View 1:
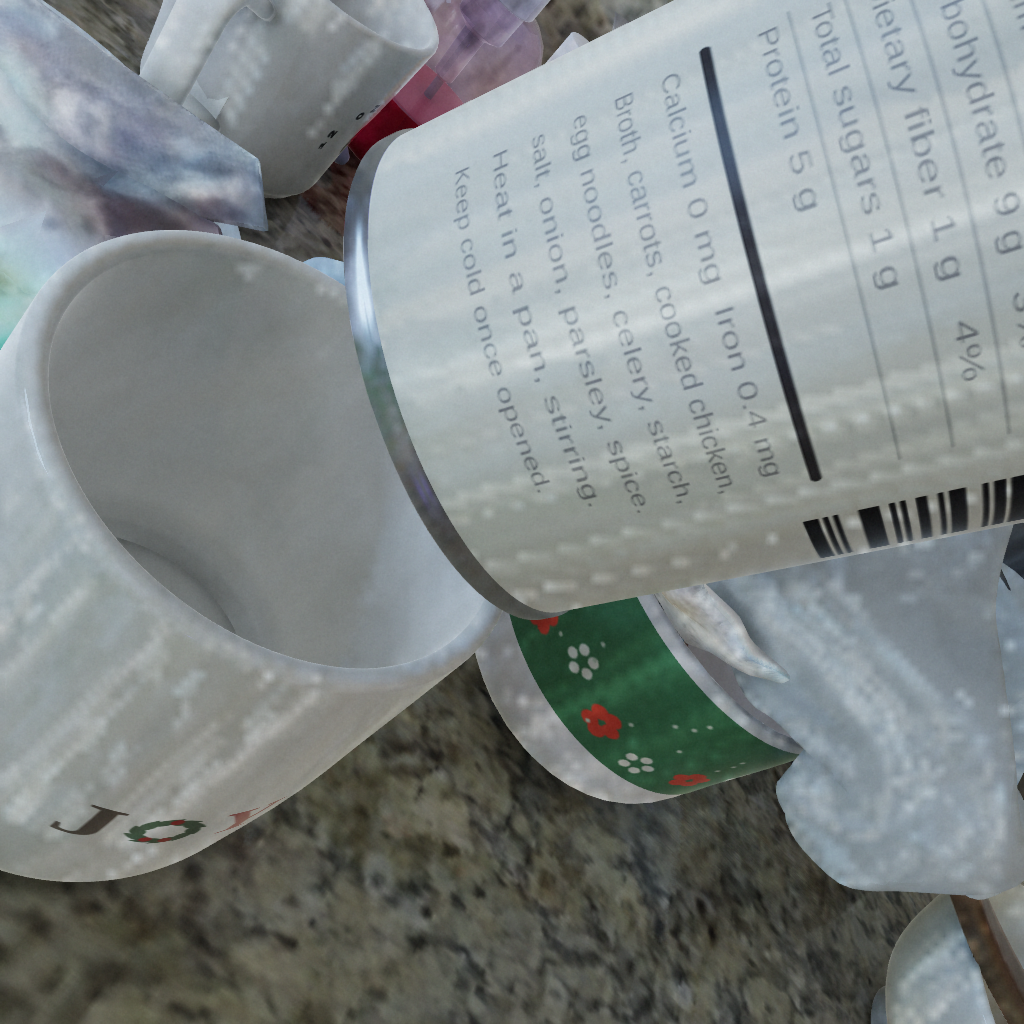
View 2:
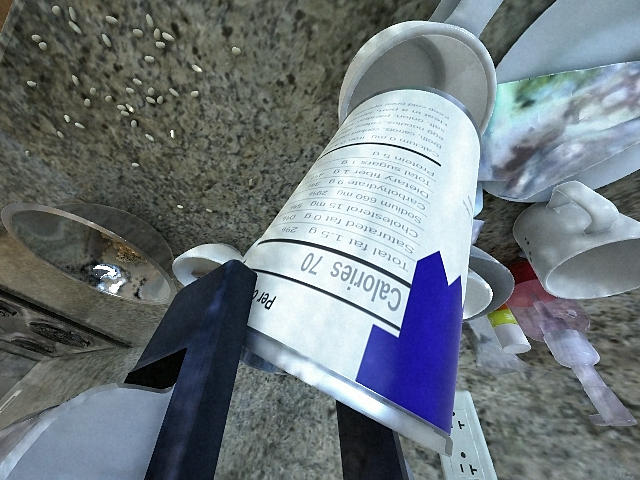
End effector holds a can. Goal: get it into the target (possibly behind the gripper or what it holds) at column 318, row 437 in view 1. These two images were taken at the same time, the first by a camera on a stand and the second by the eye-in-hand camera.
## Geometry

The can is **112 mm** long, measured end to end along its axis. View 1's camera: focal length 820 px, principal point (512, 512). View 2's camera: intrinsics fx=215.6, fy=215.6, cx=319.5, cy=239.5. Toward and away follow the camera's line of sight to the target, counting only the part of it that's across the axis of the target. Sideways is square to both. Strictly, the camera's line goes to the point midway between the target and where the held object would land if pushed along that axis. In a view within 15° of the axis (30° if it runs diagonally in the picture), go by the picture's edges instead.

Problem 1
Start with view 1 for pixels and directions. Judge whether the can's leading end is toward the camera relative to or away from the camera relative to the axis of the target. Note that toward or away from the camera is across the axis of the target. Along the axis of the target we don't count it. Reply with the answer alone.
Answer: away
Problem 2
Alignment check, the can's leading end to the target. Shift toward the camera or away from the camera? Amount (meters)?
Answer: toward, 0.0060 m
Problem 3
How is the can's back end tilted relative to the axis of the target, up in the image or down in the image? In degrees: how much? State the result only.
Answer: down, 22.6 degrees
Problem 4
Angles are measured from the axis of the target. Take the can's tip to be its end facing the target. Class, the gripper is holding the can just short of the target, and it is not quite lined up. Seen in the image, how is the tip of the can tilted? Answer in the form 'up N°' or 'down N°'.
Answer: up 22.6°
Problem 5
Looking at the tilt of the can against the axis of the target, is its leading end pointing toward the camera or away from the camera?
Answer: toward
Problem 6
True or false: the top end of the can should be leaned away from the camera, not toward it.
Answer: False
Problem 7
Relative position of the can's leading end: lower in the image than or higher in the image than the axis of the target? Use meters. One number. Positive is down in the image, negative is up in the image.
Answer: 0.0132
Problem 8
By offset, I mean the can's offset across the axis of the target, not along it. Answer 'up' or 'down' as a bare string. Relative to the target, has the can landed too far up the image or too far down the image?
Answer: down
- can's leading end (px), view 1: (493, 381)
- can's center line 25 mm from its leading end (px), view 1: (646, 330)
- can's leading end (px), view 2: (398, 161)
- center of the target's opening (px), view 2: (410, 125)
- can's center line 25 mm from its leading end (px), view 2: (386, 191)
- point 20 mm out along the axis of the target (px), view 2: (417, 135)
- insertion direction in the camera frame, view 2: [0.13, -0.67, 0.73]
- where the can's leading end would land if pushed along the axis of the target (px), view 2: (392, 144)
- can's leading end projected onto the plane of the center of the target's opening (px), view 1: (390, 476)
